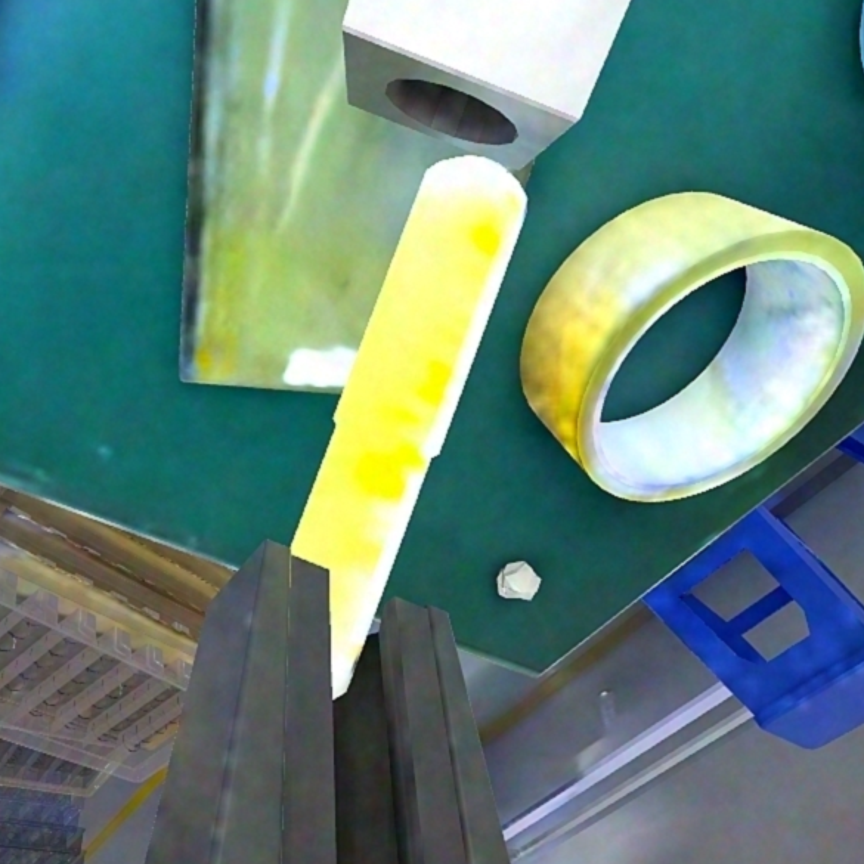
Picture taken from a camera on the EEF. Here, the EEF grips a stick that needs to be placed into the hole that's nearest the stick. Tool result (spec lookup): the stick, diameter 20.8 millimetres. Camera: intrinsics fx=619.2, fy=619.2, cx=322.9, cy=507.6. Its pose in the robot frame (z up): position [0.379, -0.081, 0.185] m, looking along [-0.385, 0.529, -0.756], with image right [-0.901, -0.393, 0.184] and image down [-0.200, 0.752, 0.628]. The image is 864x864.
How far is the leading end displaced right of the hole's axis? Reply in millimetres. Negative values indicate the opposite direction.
9.7

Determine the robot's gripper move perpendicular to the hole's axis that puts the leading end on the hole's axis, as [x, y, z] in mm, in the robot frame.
[8.8, 1.0, -3.9]

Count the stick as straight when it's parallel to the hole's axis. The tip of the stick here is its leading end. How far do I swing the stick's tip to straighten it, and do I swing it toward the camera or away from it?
22°, toward the camera

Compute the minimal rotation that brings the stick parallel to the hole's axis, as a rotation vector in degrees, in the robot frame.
[-20, -2, 8]

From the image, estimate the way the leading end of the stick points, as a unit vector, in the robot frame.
[-0.15, -0.81, -0.57]

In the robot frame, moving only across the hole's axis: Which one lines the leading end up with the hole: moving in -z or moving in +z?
-z
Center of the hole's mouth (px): (450, 114)
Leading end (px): (478, 182)
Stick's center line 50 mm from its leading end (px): (390, 421)
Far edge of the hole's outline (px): (445, 134)
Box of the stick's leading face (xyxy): [435, 149, 524, 212]
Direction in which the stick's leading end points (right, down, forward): [0.35, -0.94, 0.06]
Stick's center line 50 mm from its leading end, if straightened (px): (385, 422)
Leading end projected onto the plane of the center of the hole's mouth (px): (498, 131)
